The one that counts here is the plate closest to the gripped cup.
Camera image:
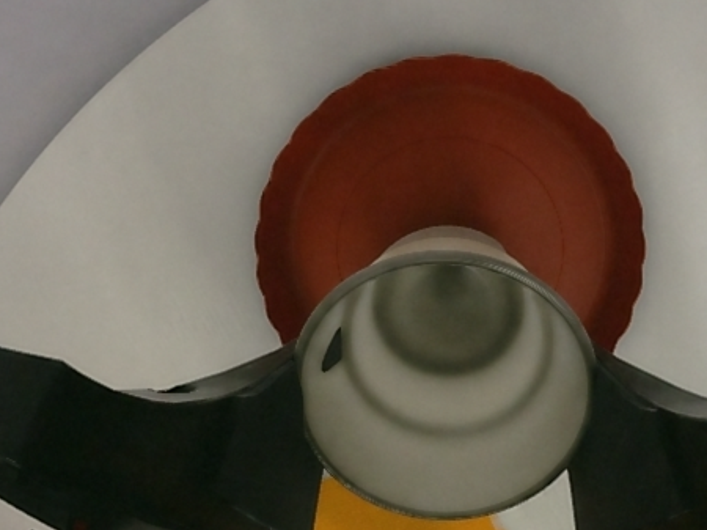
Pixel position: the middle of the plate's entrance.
(449, 262)
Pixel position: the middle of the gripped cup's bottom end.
(447, 305)
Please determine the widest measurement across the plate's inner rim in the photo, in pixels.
384
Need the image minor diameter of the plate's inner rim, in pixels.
375
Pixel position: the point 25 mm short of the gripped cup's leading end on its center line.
(446, 326)
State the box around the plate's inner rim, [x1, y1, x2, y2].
[258, 58, 641, 435]
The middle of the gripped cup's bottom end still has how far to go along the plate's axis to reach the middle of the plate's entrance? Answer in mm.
Hard to tell from nearly end-on: probably 0 to 9 mm. A side view would help.
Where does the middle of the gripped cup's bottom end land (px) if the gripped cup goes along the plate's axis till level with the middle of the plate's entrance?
(447, 302)
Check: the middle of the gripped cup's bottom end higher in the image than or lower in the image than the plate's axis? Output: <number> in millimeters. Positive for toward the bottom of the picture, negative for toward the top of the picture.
+17
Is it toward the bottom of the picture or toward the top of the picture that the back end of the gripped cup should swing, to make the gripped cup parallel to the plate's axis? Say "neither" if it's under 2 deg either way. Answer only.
neither
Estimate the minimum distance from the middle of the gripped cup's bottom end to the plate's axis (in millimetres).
17
